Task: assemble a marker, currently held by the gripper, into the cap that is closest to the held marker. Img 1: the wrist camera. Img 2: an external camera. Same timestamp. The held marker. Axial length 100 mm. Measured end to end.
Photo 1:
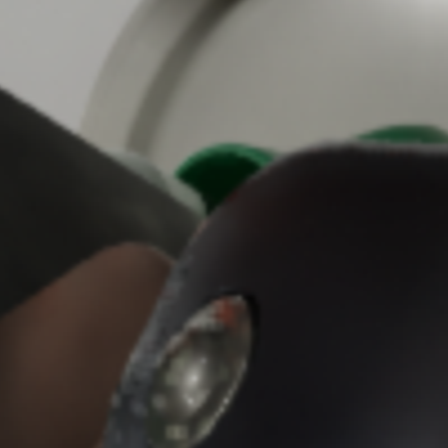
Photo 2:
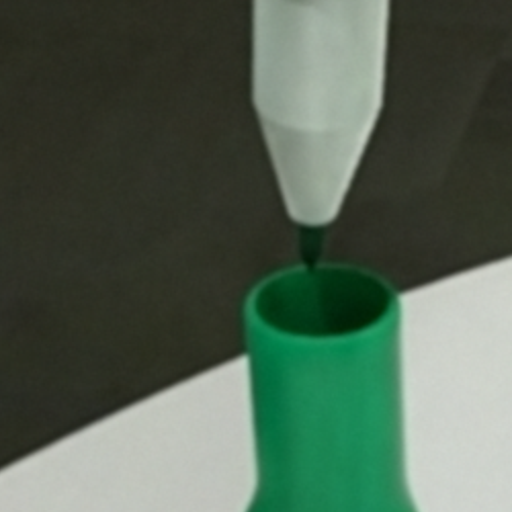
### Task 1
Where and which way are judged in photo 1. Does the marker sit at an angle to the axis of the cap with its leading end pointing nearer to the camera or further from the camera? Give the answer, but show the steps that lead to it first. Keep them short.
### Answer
If it were straight, the marker would be seen about 23° from end-on
It's seen about 28° from end-on
Its tail end leans 28 - 23 = 5° further from the camera, so its leading end points nearer to the camera
Final answer: nearer
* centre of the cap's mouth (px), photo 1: [224, 219]
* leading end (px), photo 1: [221, 208]
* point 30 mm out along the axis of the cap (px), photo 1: [23, 199]
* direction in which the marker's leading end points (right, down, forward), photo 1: [0.50, 0.14, 0.85]
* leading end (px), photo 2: [309, 274]
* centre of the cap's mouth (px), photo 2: [322, 301]
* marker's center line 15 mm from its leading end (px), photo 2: [317, 85]
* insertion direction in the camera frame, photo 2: [0.09, 0.91, 0.41]
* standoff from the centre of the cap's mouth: 1.9 mm
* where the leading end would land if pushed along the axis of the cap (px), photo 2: [311, 297]
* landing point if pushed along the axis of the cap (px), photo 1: [231, 209]
